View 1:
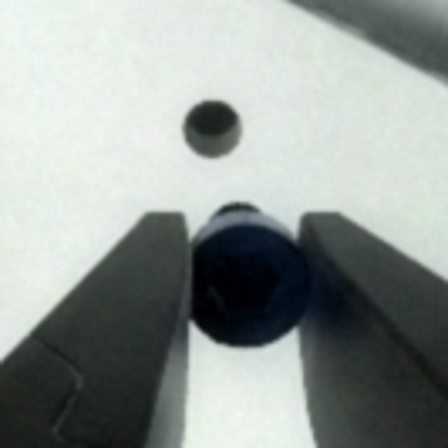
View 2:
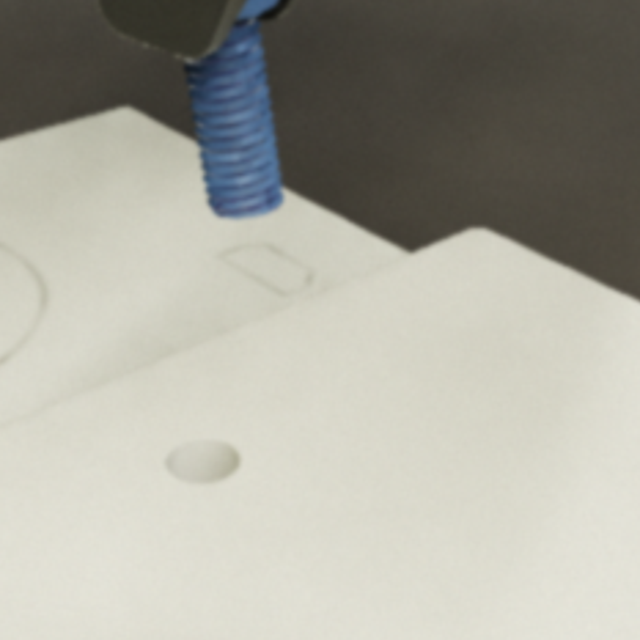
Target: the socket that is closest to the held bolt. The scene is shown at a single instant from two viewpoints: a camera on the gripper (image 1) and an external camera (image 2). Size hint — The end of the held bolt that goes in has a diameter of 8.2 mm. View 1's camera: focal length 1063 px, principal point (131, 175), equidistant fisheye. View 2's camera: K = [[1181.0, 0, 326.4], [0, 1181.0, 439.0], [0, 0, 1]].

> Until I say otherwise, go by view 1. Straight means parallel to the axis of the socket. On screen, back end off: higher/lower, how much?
Higher, 8°
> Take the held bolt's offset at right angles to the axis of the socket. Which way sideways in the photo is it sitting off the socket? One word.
right
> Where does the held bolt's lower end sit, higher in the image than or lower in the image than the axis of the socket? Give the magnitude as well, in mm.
5.3 mm lower
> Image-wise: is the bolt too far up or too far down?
Too far down
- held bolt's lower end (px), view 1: (237, 233)
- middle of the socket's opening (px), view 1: (212, 129)
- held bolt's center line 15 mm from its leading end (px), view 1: (242, 259)
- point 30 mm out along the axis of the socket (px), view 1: (214, 183)
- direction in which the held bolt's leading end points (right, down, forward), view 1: [0.07, -0.13, 0.99]
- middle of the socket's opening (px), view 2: (202, 459)
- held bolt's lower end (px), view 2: (246, 203)
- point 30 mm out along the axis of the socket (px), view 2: (191, 240)
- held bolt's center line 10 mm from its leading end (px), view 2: (231, 111)
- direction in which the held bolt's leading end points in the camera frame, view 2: [0.11, 0.83, 0.55]
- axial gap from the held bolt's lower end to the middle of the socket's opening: 34.2 mm
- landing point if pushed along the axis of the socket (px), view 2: (251, 457)
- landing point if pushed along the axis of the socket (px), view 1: (231, 162)
